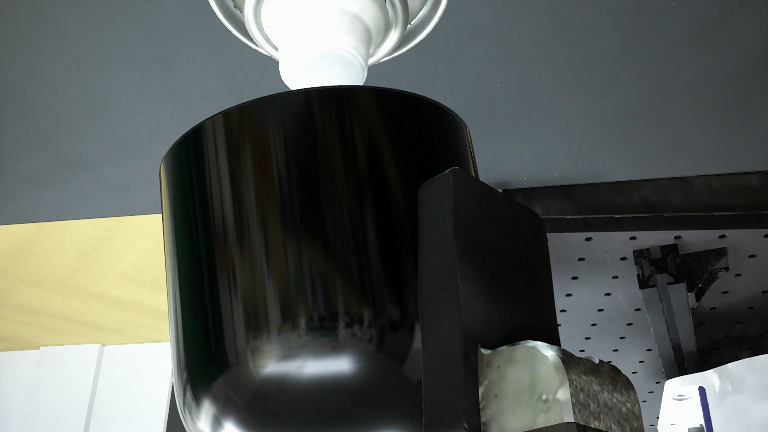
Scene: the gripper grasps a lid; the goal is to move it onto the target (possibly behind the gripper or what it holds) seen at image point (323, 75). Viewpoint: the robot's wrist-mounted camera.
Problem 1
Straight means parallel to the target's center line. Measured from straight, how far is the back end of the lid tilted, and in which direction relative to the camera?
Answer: 7.5°, away from the camera

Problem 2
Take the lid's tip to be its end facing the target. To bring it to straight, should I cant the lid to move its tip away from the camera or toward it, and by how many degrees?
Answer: Tip away from the camera, 7.5°

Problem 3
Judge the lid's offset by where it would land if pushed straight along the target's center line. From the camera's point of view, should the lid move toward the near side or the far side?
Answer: Toward the far side.

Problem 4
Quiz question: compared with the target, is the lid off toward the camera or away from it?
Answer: Toward it

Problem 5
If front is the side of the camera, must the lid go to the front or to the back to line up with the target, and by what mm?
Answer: To the back, 1.6 mm.

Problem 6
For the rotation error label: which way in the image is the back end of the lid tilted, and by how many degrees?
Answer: Right, 9.4°

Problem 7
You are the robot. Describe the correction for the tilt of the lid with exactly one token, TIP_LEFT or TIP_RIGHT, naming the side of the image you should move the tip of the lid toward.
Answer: TIP_RIGHT
